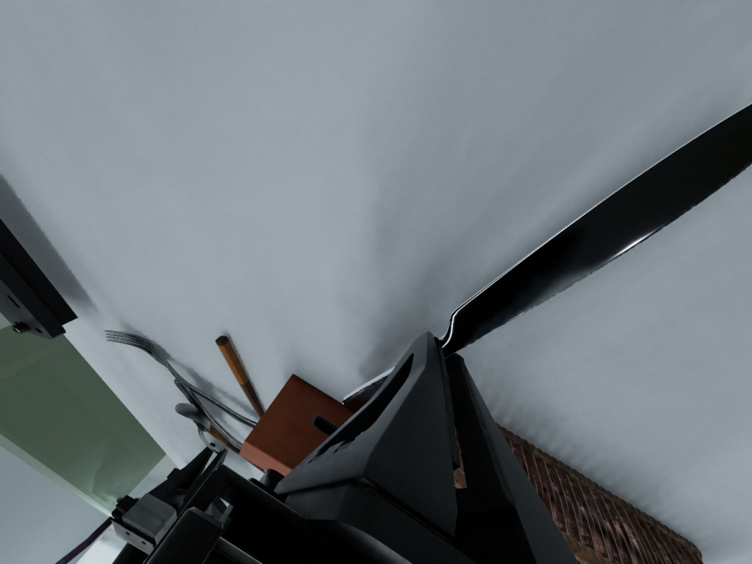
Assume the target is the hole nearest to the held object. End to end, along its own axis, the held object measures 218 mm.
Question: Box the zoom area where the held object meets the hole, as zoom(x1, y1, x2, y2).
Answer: zoom(300, 350, 410, 460)
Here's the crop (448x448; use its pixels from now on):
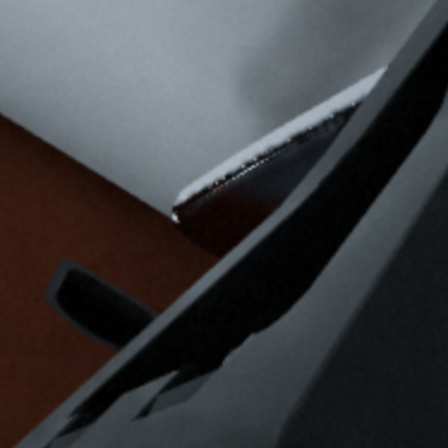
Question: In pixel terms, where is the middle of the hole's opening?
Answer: [104, 311]
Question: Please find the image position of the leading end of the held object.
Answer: [197, 237]
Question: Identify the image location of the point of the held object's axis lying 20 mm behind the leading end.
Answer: [251, 202]
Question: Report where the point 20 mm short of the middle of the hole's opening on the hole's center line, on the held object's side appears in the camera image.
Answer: [139, 272]
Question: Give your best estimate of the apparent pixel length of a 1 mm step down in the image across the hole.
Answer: 5.6
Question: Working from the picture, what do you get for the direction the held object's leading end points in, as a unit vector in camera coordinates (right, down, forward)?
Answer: [-0.51, 0.60, 0.62]
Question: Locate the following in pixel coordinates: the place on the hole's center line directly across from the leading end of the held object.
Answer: [170, 237]
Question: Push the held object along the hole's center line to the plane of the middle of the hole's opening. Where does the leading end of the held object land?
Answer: [129, 311]
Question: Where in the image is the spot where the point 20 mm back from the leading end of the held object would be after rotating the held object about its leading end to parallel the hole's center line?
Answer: [242, 189]
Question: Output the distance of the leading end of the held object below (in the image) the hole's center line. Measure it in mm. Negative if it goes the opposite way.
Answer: -0.8
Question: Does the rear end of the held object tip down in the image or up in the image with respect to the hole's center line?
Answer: down
